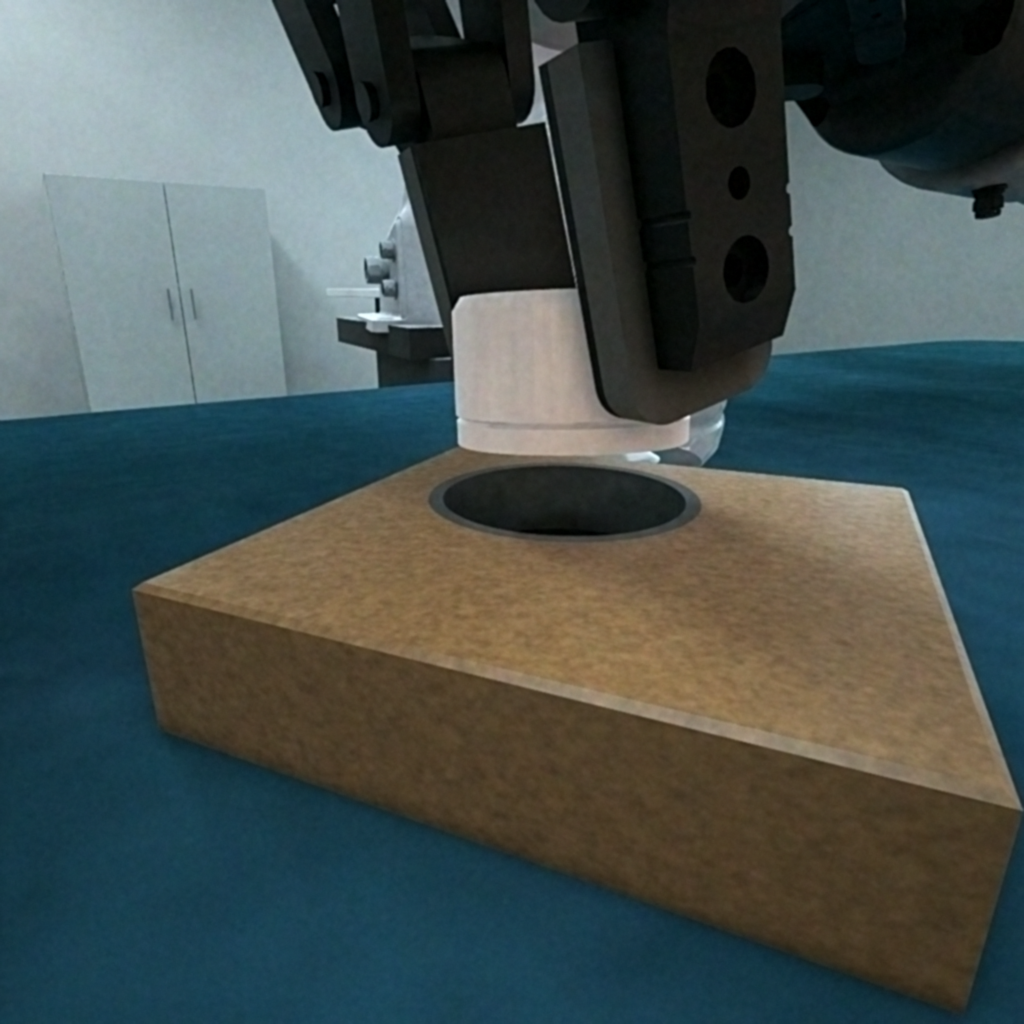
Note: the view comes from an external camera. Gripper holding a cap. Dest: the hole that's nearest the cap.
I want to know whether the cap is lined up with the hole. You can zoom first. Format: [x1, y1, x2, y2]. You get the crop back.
[390, 250, 850, 710]
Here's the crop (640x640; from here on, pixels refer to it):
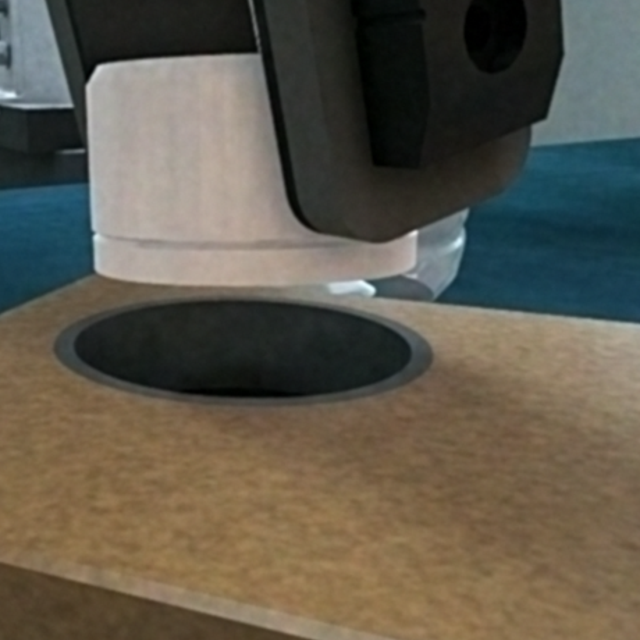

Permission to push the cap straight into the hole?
Not yet. Tilt the cap's top 3 degrees nearer to the camera, pivoting on its lower end. Shift the cap 6 mm further from the camera. Then push it straight in.
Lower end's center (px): x=252, y=267
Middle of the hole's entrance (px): x=240, y=341
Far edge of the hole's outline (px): x=242, y=299
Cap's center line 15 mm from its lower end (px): x=251, y=117
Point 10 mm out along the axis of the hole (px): x=242, y=254
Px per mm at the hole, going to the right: 8.9
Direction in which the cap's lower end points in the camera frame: [0.03, 0.97, 0.26]
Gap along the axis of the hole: 10 mm
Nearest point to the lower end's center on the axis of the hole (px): x=242, y=255
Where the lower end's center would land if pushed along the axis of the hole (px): x=250, y=359
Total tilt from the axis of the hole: 4 degrees
